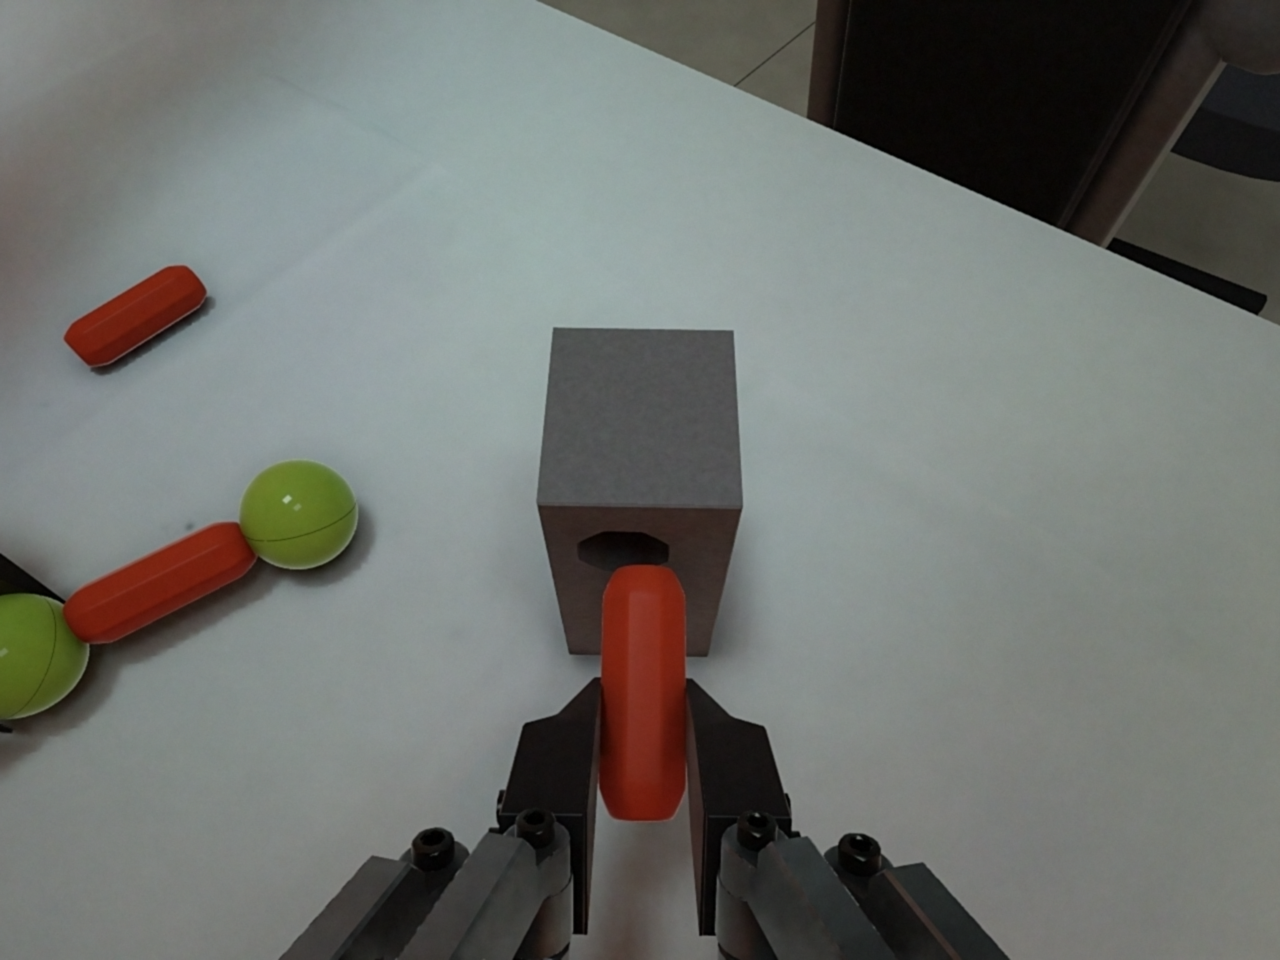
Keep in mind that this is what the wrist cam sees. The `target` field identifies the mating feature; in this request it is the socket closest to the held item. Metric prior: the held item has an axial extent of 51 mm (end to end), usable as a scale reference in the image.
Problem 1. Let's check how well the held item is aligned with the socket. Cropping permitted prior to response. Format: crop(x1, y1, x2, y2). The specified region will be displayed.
crop(350, 400, 900, 950)
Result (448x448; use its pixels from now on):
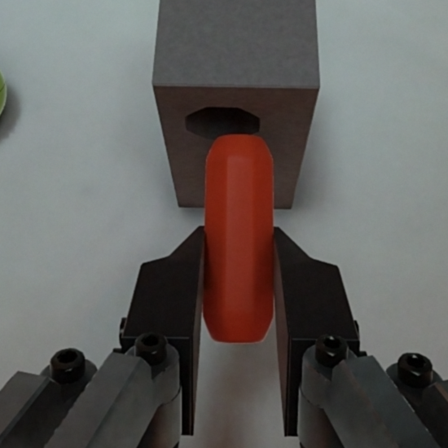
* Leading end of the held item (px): (239, 138)
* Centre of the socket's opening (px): (222, 124)
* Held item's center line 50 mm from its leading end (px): (237, 338)
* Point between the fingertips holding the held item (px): (238, 234)
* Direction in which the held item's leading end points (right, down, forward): [0.01, -0.95, 0.32]
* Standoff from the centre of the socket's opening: 7.1 mm
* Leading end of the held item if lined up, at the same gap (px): (221, 147)
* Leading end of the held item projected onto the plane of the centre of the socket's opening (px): (240, 115)
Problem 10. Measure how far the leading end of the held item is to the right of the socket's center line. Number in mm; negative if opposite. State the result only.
4.8
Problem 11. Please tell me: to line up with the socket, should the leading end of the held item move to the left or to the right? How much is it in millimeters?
Left, 4.8 mm
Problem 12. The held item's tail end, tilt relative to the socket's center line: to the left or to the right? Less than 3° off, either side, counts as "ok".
ok
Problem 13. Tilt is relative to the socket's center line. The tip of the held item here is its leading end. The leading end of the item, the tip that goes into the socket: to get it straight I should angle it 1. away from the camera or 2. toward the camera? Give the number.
1
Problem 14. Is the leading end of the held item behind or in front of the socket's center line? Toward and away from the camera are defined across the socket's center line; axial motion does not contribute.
In front
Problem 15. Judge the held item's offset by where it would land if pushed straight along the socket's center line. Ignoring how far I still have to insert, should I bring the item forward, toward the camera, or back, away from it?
I should bring it back.
